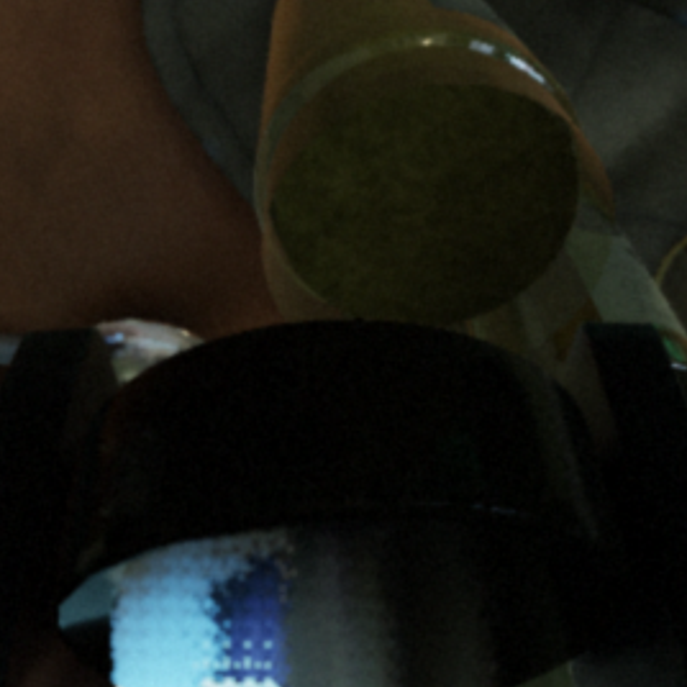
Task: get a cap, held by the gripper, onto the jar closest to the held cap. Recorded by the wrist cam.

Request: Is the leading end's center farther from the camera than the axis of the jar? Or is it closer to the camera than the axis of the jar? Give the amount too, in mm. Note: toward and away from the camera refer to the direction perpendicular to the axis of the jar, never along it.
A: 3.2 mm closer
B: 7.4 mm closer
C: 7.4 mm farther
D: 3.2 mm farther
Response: D
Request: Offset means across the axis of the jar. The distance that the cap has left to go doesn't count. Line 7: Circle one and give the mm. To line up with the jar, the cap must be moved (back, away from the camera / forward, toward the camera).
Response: Forward, toward the camera, 3.2 mm
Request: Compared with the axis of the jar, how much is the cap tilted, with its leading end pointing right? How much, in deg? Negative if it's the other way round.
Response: 1
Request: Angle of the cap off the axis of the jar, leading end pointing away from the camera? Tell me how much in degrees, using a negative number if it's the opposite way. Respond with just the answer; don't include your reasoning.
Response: -4
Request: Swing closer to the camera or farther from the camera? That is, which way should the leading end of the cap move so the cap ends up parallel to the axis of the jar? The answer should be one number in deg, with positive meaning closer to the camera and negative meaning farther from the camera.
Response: -4
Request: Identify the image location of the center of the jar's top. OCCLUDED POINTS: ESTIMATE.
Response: (432,211)
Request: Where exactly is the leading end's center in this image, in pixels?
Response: (336,504)
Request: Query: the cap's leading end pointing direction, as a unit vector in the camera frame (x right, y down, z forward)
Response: [-0.10, -0.76, 0.64]
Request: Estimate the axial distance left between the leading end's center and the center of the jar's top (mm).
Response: 37.4 mm
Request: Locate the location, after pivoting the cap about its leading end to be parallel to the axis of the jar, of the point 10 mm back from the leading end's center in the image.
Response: (344,609)
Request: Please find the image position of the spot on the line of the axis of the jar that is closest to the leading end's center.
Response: (500,454)
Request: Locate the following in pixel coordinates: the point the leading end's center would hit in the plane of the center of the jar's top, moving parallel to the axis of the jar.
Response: (321,252)
